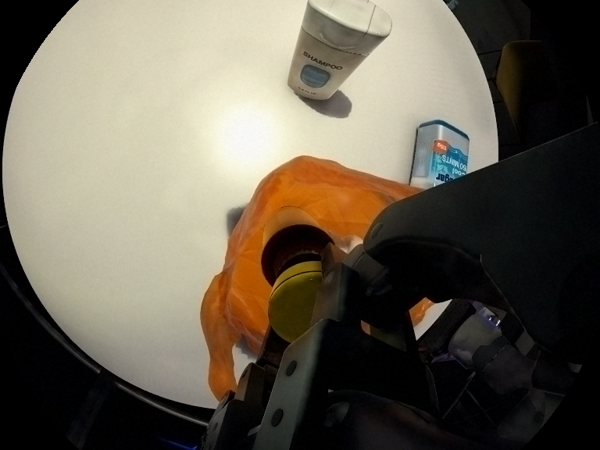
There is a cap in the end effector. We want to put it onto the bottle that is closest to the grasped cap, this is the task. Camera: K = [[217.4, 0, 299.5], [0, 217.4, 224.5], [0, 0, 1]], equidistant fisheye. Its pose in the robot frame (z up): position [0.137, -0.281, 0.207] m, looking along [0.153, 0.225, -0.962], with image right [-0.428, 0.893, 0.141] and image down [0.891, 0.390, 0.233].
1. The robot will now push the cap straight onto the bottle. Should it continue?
No. Swing the cap's tail end 8° right, pivoting on its leading end. Shift the cap 2.0 mm to the near side. Then push it straight on.
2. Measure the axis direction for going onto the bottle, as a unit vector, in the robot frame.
[0.00, 0.00, -1.00]
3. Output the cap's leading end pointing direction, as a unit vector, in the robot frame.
[-0.07, 0.12, -0.99]
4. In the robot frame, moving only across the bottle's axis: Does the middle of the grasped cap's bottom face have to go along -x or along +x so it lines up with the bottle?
-x
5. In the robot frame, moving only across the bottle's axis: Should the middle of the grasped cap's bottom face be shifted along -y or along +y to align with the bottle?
-y
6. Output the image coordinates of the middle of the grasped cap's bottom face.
(313, 298)
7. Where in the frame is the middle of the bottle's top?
(307, 281)
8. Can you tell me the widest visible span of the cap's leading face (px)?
83 px
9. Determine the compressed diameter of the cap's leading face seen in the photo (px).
68 px
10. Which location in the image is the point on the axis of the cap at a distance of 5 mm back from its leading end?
(313, 304)
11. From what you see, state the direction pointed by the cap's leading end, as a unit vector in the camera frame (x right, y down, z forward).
[0.00, -0.25, 0.97]
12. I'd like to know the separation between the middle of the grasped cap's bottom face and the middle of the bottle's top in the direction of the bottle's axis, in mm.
13.6 mm
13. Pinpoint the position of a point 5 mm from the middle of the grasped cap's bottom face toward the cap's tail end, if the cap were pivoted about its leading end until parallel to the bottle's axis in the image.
(315, 304)
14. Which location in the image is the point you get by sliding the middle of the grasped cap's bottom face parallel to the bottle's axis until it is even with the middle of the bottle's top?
(308, 284)
